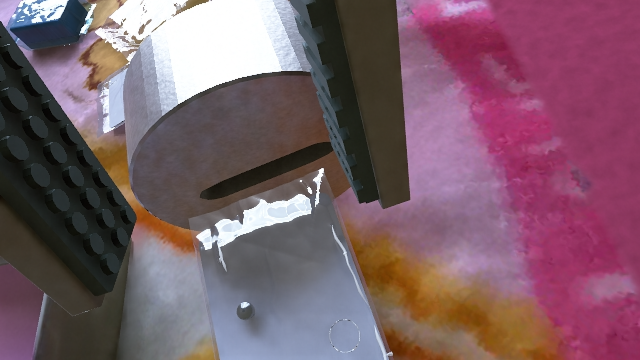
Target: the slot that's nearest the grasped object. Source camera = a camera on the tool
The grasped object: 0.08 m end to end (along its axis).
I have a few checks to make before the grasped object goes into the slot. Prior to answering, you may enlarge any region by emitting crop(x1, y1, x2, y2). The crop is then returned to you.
crop(60, 20, 400, 360)
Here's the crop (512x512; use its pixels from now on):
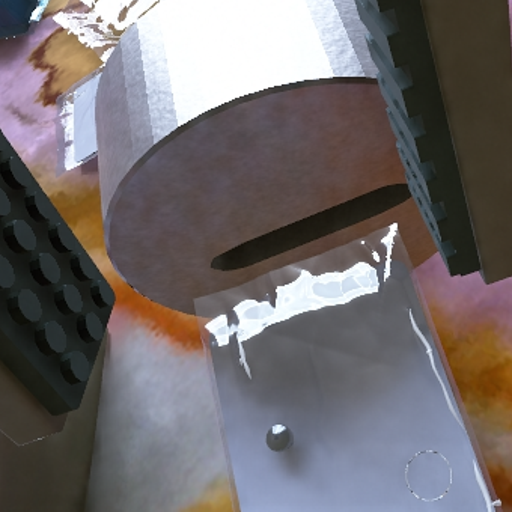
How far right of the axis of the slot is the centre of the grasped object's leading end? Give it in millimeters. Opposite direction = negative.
-4.7
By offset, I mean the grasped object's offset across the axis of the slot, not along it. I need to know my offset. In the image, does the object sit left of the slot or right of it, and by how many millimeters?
Left of it, 4.7 mm
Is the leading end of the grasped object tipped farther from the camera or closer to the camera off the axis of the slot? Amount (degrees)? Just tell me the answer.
6 deg closer
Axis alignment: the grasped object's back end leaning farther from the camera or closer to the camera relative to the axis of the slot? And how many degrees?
6 deg farther
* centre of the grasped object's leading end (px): (294, 261)
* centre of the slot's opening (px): (312, 228)
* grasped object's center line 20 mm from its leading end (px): (323, 370)
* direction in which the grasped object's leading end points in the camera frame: [-0.30, -0.86, 0.42]
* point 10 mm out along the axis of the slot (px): (326, 274)
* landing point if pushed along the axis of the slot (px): (287, 236)
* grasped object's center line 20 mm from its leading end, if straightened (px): (322, 366)
